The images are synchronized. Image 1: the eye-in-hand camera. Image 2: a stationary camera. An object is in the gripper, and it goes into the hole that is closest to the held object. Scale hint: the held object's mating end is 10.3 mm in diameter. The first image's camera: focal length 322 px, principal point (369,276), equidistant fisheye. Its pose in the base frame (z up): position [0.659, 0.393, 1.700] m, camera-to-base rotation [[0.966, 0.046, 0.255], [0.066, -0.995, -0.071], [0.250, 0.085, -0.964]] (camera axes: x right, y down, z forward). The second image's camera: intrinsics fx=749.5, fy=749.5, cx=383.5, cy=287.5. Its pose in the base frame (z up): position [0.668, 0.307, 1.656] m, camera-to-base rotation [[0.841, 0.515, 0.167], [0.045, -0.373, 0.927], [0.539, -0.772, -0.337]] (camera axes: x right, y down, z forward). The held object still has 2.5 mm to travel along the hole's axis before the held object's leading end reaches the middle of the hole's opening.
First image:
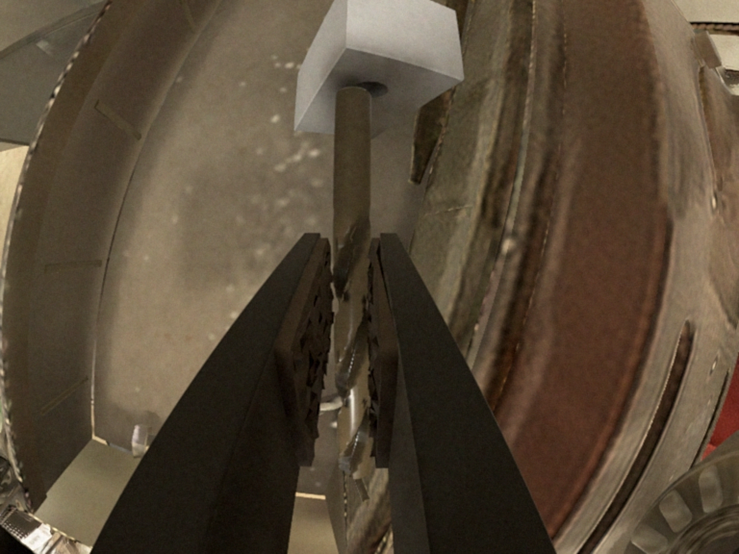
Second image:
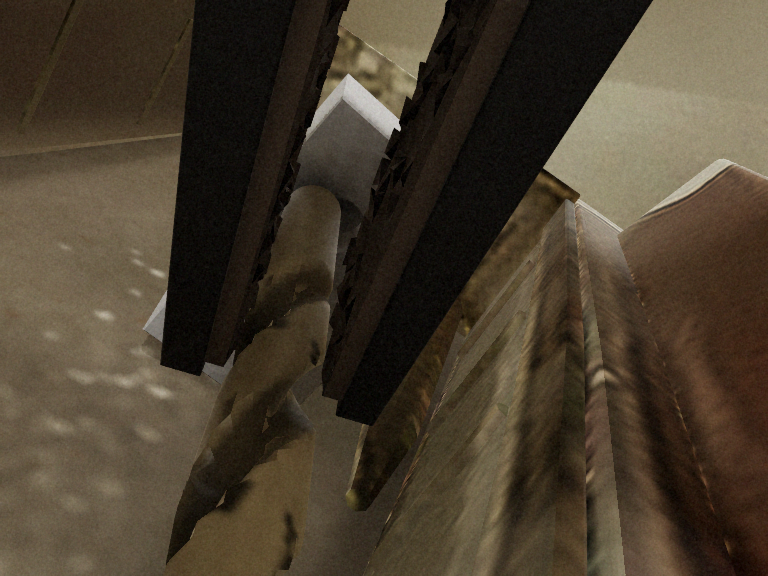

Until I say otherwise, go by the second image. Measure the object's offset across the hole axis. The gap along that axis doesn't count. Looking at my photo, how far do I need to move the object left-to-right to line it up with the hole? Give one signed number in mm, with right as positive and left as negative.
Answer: +4.6 mm
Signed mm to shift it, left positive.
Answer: -4.6 mm
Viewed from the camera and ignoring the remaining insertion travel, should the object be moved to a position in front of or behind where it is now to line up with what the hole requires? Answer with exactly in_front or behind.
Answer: behind
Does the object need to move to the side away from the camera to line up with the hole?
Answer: Yes
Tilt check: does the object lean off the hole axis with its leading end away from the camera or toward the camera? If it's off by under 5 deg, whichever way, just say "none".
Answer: none
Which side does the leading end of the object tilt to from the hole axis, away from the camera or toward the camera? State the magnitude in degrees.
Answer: Away, 1 deg
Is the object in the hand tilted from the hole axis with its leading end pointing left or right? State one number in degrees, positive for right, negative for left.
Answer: 0
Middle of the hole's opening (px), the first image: (369,89)
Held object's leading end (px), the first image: (353,93)
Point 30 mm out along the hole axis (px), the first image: (369,183)
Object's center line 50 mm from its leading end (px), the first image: (351,263)
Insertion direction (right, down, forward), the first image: [0.00, -1.00, -0.09]
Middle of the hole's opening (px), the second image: (335,225)
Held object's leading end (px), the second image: (313,211)
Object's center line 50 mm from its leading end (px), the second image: (284,332)
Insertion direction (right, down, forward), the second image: [-0.01, -0.41, 0.91]
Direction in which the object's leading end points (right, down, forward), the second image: [-0.02, -0.39, 0.92]
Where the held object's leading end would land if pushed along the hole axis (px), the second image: (314,207)
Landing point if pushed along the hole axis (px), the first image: (353,86)
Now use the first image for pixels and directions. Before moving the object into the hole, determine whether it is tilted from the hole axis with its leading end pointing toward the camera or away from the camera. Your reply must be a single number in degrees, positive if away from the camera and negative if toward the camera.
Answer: 1
